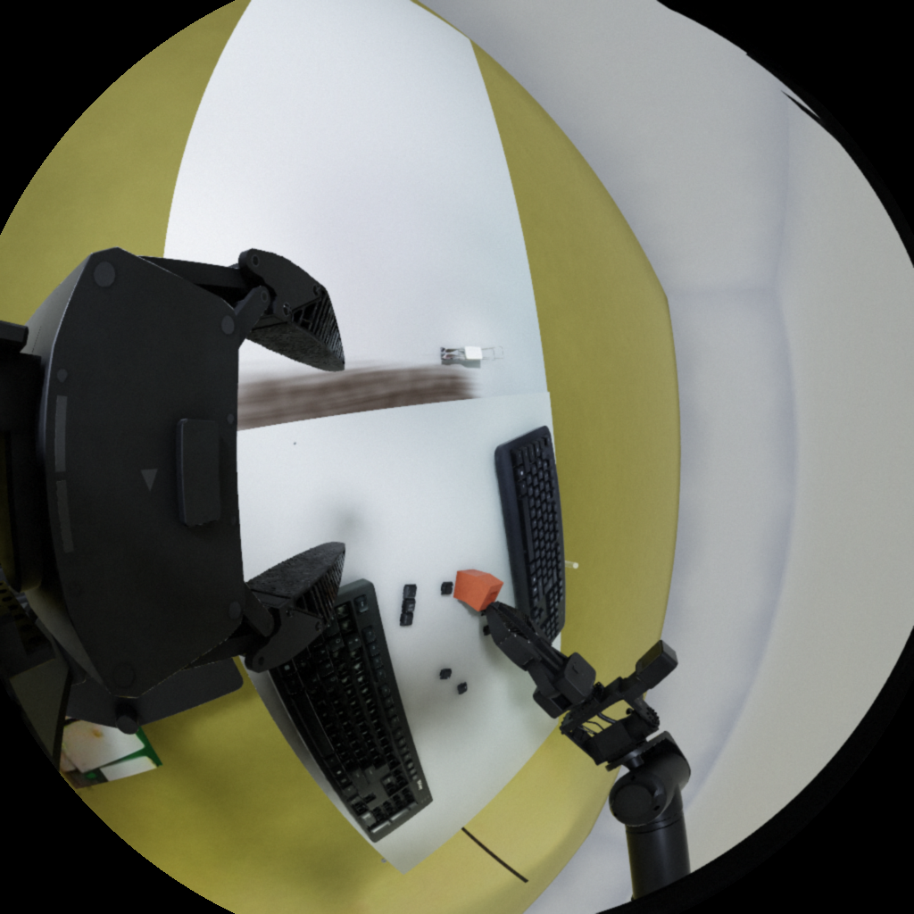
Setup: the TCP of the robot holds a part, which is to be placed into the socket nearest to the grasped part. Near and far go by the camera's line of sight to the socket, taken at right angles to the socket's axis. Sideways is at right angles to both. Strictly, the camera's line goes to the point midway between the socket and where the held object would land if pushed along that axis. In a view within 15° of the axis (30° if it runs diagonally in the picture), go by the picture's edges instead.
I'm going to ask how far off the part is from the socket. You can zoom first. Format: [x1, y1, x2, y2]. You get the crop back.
[430, 540, 530, 640]
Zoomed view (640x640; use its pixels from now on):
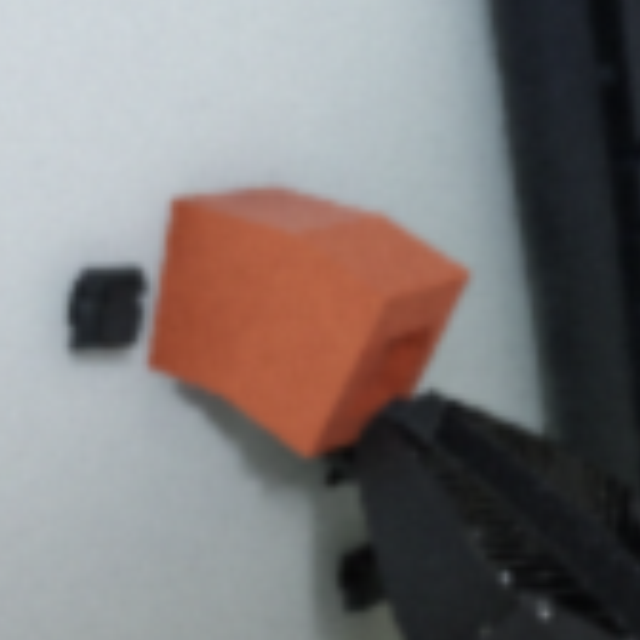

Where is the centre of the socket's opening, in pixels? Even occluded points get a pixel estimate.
(389, 372)

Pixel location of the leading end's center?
(379, 420)

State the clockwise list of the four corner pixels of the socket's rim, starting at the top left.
(383, 340), (433, 325), (395, 402), (345, 419)

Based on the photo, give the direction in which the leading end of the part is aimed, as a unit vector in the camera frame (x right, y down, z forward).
[-0.79, -0.37, 0.50]

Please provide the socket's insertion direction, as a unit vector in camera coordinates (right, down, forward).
[-0.71, -0.34, 0.62]

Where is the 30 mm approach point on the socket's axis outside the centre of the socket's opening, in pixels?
(502, 447)

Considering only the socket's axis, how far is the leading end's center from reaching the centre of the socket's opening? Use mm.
3.1 mm

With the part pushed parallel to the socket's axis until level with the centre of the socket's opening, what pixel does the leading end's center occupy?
(368, 412)

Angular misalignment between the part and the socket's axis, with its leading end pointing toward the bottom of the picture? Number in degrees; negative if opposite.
+2.9

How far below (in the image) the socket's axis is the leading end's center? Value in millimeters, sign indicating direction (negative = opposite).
+9.6

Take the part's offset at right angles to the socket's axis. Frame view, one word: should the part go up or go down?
up

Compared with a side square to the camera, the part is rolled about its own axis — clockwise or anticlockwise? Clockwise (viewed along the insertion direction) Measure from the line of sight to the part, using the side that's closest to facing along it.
anticlockwise

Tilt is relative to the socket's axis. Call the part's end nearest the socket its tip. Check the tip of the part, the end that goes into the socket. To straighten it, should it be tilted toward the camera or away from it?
Away from it

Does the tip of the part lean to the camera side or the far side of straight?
It leans to the camera side, by 7.6°.

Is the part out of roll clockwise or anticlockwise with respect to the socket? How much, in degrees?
Unclear from this view: probably between 8.0° clockwise and 24.0° anticlockwise. A closer look or another angle would help.
